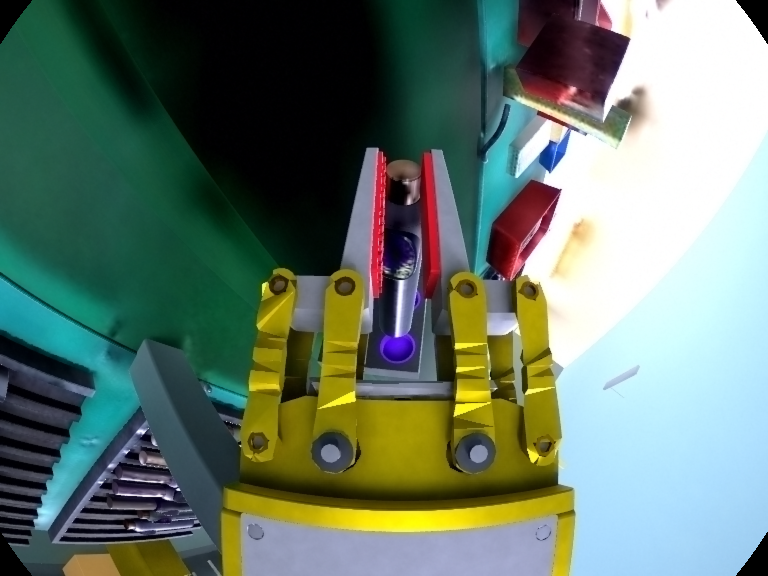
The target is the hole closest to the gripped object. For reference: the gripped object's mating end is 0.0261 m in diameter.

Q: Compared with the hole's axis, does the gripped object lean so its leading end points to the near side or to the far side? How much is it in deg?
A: Far side, 2 degrees
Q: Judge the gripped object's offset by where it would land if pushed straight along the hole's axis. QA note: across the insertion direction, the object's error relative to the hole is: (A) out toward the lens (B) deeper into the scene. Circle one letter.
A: A
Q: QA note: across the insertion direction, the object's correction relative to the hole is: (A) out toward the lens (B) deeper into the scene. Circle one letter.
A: B
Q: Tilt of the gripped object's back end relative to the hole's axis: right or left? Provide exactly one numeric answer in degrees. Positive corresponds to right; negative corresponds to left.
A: 6
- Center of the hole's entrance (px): (397, 346)
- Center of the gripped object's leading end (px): (395, 323)
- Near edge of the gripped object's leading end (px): (397, 338)
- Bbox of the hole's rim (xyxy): [381, 332, 413, 361]
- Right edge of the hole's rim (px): (413, 343)
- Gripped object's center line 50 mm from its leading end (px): (397, 291)
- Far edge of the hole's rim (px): (395, 332)
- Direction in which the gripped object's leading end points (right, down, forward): [0.00, 0.54, 0.84]
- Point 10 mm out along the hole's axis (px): (396, 342)
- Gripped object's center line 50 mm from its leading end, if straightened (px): (389, 290)
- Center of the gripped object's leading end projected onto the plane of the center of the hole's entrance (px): (400, 353)
